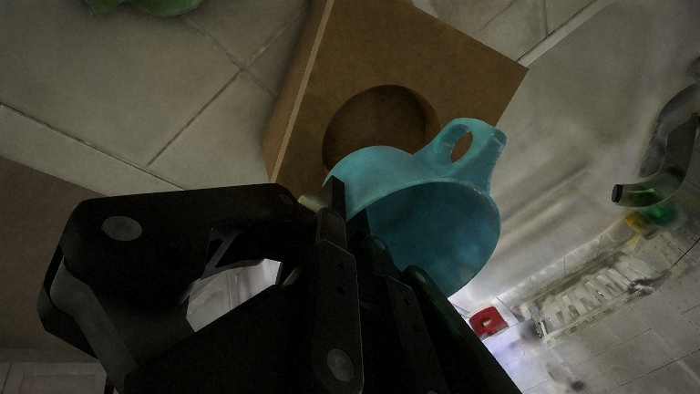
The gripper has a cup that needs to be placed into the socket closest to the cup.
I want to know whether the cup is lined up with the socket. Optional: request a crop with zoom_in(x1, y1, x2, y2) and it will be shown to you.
zoom_in(200, 40, 520, 360)
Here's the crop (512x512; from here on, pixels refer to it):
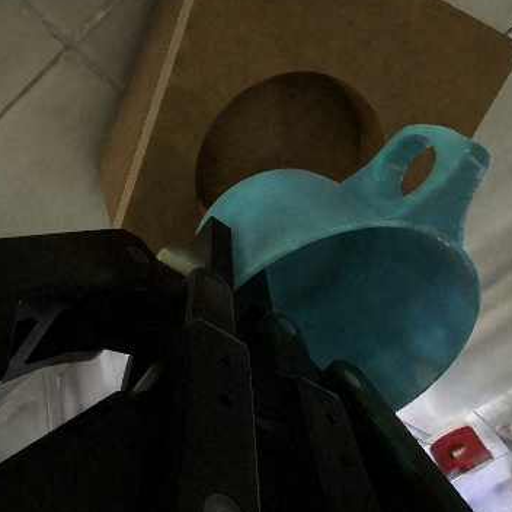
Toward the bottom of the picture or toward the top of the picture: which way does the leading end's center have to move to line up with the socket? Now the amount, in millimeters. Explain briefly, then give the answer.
Leading end at (273, 240), socket at (293, 175)
Gap along the axis ≈ 9.2 mm
Pushed straight in, it lands at (267, 230)
Its miss has a component of 52.8 px toward the bottom of the picture
Scale that way ≈ 2.22 px/mm
Offset = 52.8 / 2.22 = 23.8 mm
So: Up, 23.8 mm
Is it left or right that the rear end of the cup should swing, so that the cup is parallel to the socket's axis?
Left
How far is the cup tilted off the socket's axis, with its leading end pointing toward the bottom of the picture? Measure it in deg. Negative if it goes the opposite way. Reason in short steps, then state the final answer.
Leading end at (273, 240)
50 mm back along its center line: (318, 326)
If it were straight, that would be at (312, 310)
The difference has a component of 18.4 px toward the bottom of the picture
At about 2.49 px/mm, that's 18.4 / 2.49 = 7.4 mm
Its rear end leans asin(7.4 / 50) = 9° that way, so its leading end points toward the top of the picture
So: -9
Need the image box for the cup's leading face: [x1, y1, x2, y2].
[193, 167, 348, 301]
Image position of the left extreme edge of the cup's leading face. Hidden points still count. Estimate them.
(193, 250)
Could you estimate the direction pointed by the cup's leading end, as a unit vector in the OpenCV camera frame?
[-0.25, -0.59, 0.77]
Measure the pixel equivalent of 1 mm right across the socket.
2.4
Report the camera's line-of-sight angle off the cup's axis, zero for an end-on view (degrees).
40 degrees
